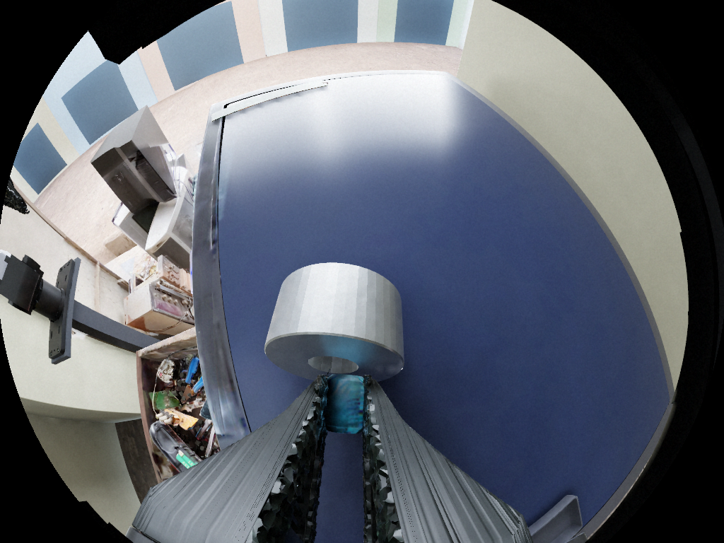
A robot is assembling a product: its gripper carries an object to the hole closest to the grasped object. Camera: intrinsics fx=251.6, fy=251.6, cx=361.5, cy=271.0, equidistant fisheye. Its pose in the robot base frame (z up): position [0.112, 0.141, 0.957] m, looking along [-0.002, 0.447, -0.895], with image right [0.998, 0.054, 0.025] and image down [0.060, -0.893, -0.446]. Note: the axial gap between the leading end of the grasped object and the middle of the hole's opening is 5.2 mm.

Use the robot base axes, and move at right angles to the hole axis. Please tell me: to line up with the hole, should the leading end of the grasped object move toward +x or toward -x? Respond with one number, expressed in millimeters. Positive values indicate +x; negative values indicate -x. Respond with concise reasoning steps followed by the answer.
Move to the right ≈ -6.0 mm, along [1.00, -0.02, -0.06]
Move away from the viewer ≈ 3.6 mm, along [-0.07, -0.26, -0.96]
x: -6.0 × 1.0 + 3.6 × -0.07 = -6.3 mm
So: -6.3
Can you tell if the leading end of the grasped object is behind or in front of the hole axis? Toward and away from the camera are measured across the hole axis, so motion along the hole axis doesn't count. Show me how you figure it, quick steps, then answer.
Leading end at [347, 376], hole at [333, 365]
Gap along the axis ≈ 5.2 mm
Pushed straight in, it lands at [348, 364]
Its miss has a component of 3.0 px toward the viewer
Scale that way ≈ 0.83 px/mm
Offset = 3.0 / 0.83 = 3.6 mm
So: In front
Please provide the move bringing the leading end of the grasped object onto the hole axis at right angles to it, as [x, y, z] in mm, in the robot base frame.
[-6.2, -0.8, -3.1]
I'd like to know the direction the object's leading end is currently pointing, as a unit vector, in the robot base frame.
[0.00, 1.00, -0.06]
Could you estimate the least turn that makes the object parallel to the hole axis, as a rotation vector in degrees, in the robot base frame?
[-12, 0, 0]
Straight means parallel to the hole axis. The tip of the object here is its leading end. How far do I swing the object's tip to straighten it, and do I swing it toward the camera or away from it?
11°, away from the camera
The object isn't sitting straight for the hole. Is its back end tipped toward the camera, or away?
Away
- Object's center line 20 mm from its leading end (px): [343, 426]
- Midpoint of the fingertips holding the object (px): [346, 388]
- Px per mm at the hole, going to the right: 2.5
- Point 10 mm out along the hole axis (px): [330, 388]
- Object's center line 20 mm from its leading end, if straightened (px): [343, 426]
